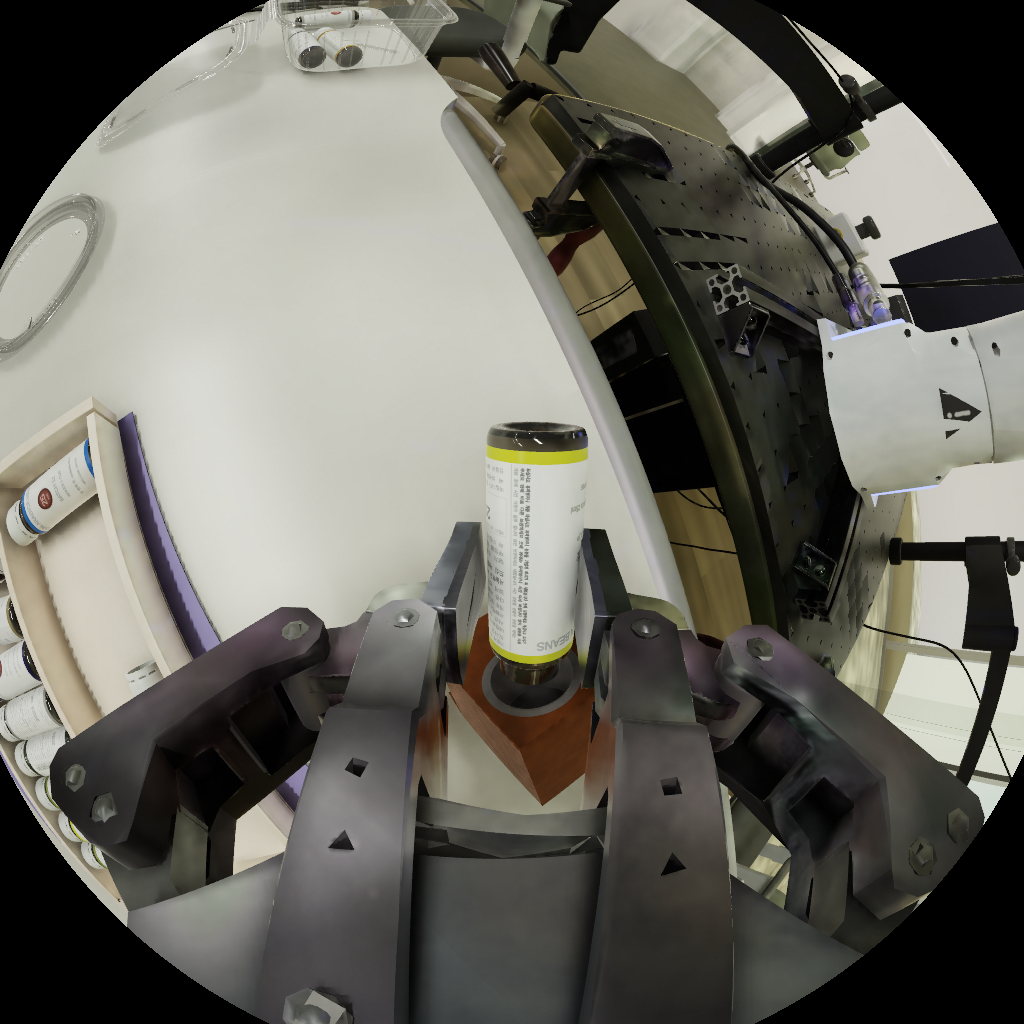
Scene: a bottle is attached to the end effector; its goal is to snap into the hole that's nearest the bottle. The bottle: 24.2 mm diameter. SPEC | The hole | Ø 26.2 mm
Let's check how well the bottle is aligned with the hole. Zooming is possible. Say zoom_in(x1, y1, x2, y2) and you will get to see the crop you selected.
zoom_in(260, 300, 660, 700)
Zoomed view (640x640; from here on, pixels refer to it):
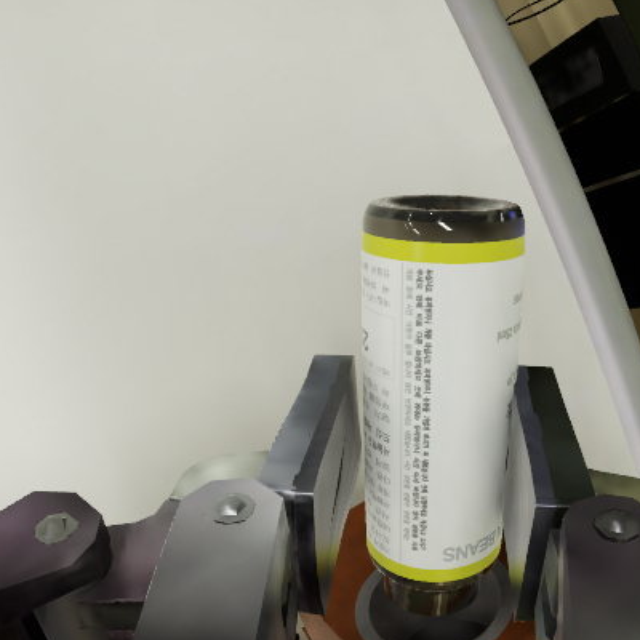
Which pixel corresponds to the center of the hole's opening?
(434, 600)
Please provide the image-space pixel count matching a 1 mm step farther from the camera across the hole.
3.8
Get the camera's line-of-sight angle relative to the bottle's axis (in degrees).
49
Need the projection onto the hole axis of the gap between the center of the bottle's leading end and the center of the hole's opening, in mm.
5
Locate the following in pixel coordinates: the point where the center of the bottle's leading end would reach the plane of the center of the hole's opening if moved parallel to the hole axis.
(436, 600)
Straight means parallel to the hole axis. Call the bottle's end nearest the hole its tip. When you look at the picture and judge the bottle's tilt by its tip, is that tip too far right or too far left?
The tip is too far left.
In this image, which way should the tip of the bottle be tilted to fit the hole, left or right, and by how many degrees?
Right, 12 degrees
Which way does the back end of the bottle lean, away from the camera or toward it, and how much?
Away from the camera, 6 degrees.
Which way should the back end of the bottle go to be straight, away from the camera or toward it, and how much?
Toward the camera, 6 degrees.
